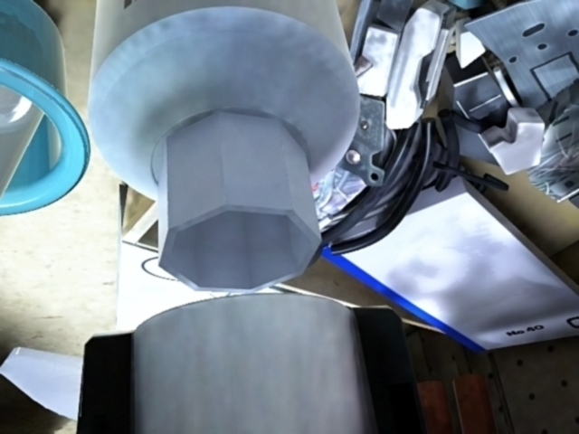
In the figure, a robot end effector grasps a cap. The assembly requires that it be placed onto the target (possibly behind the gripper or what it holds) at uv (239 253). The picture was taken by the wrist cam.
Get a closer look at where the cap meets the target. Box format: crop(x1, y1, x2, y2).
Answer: crop(20, 84, 370, 434)
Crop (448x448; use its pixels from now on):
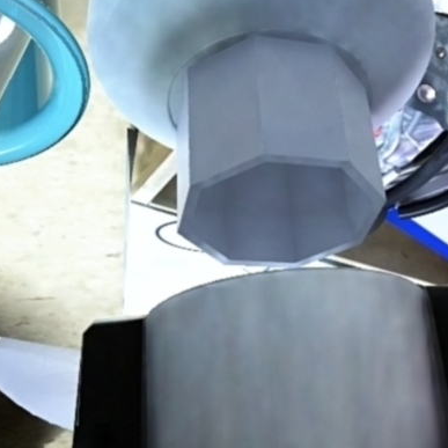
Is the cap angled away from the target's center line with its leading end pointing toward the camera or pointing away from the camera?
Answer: toward
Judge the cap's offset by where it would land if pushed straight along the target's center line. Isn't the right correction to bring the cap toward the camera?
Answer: No
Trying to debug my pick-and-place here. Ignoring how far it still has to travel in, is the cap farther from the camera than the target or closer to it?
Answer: Closer
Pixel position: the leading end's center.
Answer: (287,315)
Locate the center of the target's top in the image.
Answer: (281,217)
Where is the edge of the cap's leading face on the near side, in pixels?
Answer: (282,267)
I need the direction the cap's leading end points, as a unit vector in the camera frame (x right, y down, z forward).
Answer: [-0.11, -0.89, 0.44]
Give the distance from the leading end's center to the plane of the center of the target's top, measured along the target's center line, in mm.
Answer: 14.9 mm
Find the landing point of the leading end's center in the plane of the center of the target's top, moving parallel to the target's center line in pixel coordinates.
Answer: (277,208)
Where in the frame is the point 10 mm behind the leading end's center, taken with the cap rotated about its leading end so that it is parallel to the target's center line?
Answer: (294,398)
